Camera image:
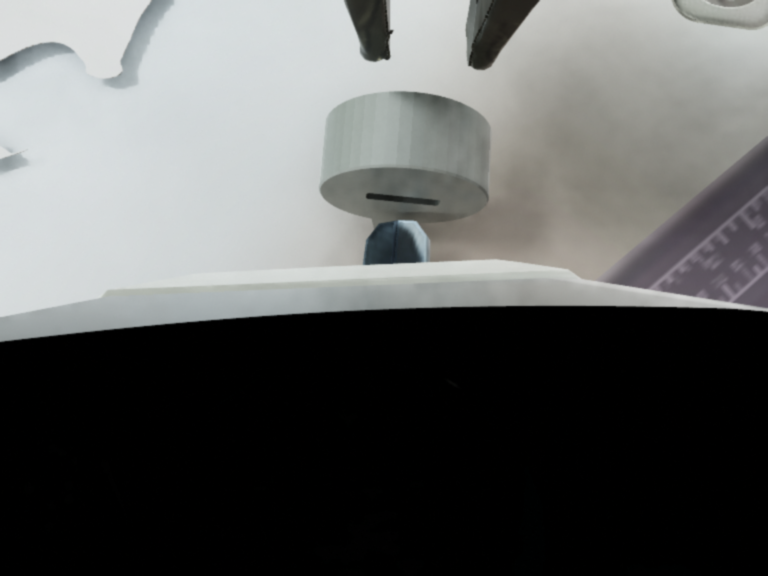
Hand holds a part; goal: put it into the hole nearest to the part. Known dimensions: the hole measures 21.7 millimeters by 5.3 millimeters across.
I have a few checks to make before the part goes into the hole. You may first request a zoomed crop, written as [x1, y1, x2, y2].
[340, 150, 470, 280]
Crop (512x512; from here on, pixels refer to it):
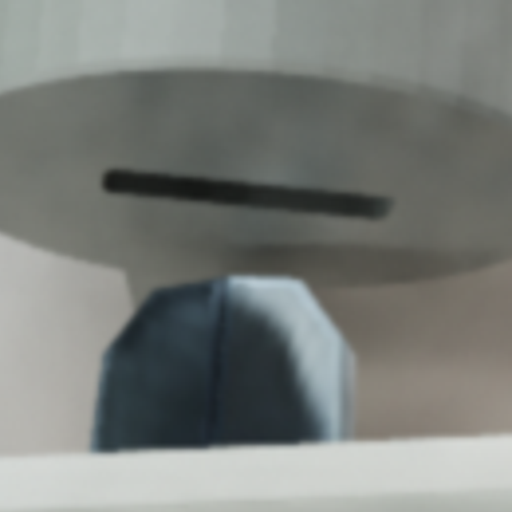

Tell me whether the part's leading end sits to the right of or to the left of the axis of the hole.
left

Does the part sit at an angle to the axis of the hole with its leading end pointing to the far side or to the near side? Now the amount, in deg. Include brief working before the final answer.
If it were straight, the part would be seen about 74° from end-on
It's seen about 66° from end-on
Its rear end leans 74 - 66 = 8° to the near side, so its leading end points to the far side
Final answer: far side, 8 degrees

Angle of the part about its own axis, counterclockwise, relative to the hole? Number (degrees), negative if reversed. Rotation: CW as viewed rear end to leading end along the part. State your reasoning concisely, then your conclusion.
Across its leading end, its midline runs from (153, 290) to (312, 278)
Matched to the hole, that would run from (149, 275) to (314, 293)
So it's rolled about 25° counterclockwise
Final answer: +25

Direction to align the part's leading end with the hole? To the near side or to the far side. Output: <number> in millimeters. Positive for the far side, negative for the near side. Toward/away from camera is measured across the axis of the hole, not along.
-12.4
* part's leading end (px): (232, 284)
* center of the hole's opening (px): (247, 195)
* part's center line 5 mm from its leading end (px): (228, 342)
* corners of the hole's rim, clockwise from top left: (105, 168), (398, 198), (384, 220), (101, 191)
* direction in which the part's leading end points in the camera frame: [0.07, -0.95, 0.29]
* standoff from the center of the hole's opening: 3.4 mm
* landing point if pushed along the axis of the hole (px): (235, 244)
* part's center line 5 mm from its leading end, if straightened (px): (227, 345)
